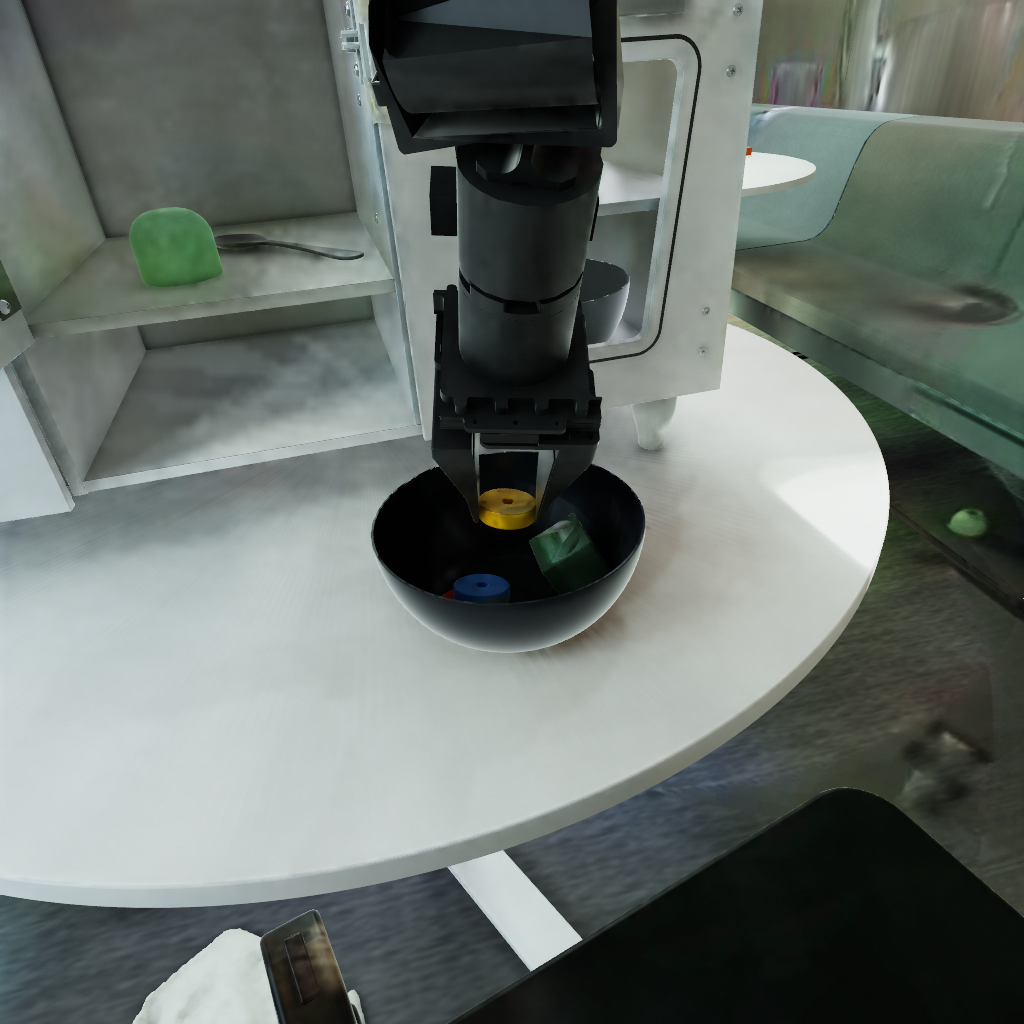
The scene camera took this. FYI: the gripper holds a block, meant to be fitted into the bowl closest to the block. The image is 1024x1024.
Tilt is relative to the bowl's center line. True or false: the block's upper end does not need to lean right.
true
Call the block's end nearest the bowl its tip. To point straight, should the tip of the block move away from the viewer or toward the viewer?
away
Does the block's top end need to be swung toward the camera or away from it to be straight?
The top end needs to be swung toward the camera.
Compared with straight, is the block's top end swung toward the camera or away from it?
The top end is swung away from the camera.
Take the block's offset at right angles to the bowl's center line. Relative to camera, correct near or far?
Far
